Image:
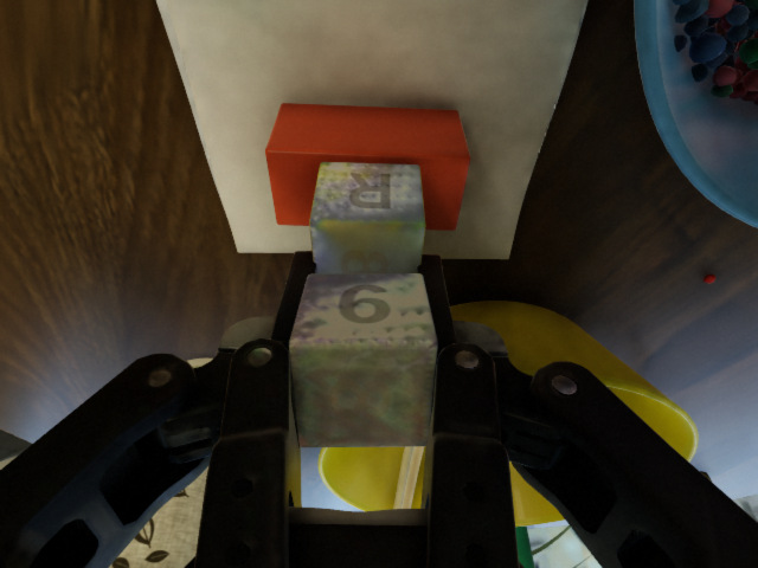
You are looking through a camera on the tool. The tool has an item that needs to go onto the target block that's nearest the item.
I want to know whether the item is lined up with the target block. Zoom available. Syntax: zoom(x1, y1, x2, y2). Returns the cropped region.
zoom(200, 110, 590, 500)
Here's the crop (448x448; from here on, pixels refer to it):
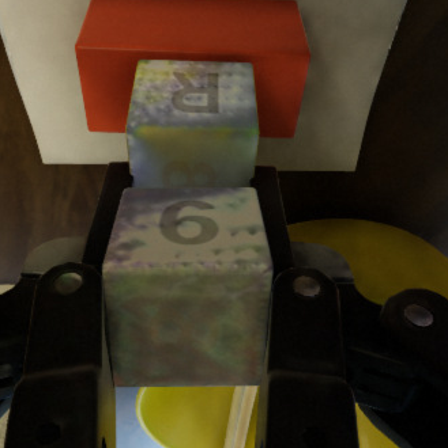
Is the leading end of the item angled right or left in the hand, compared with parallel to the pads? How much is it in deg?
Left, 0.1°
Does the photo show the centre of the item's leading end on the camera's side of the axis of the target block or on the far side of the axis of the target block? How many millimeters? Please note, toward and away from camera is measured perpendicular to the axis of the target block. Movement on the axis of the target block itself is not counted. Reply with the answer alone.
Far side, 9.4 mm
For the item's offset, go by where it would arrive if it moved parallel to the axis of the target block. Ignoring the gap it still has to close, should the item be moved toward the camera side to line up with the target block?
Yes
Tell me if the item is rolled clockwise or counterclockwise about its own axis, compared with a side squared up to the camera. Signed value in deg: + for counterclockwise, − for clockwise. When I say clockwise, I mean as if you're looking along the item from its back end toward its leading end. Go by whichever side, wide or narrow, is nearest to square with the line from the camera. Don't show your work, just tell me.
1.0
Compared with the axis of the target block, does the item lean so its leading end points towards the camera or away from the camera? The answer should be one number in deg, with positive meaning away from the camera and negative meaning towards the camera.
17.3
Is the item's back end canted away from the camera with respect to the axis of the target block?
No
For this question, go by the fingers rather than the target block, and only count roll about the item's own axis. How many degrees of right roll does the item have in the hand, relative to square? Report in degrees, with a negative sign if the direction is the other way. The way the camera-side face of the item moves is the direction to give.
-0.7
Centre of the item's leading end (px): (189, 241)
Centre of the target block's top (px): (191, 179)
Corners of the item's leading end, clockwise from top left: (122, 184), (256, 185), (249, 291), (130, 291)
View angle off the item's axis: 33.4°
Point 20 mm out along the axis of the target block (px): (189, 244)
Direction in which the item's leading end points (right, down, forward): [-0.01, -0.48, 0.88]
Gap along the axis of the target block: 11.5 mm
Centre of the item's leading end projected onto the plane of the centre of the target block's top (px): (191, 205)
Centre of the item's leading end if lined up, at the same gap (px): (190, 214)
